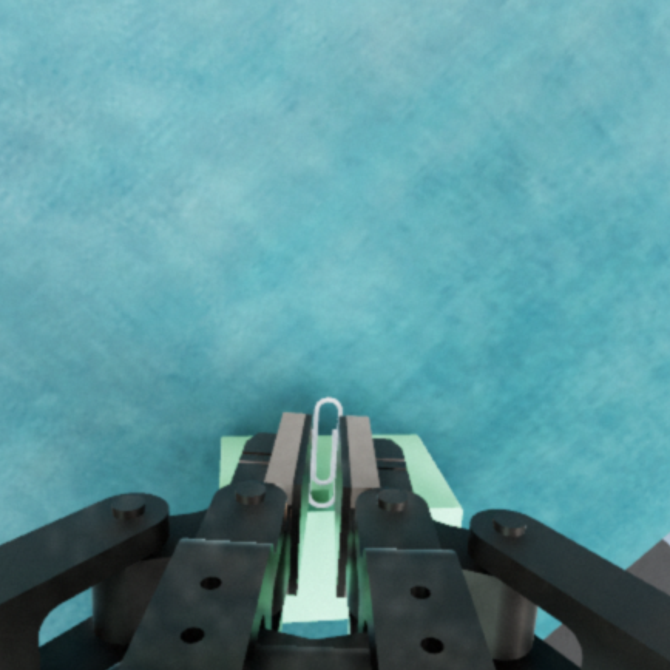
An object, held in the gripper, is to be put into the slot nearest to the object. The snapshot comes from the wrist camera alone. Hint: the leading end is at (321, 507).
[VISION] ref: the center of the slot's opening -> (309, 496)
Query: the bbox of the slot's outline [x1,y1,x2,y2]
[283, 489, 335, 503]
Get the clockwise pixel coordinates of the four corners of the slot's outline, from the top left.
(283, 490), (332, 489), (335, 501), (285, 503)
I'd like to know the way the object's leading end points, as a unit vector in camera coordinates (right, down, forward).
[-0.06, 0.96, 0.27]
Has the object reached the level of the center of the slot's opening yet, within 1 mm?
yes
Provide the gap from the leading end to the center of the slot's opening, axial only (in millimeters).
0.6 mm
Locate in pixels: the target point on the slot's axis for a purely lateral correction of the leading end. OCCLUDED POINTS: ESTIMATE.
(309, 494)
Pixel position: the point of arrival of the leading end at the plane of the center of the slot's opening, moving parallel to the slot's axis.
(321, 509)
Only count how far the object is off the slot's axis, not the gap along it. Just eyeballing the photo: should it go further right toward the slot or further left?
It should go further left.
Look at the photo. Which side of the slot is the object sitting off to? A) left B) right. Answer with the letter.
B
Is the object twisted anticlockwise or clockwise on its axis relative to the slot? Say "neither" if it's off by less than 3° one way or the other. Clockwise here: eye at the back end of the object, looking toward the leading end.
clockwise
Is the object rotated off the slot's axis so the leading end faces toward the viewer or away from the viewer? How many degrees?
away, 0.6°
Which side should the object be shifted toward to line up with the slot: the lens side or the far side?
the far side
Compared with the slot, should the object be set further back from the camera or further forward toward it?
Further back
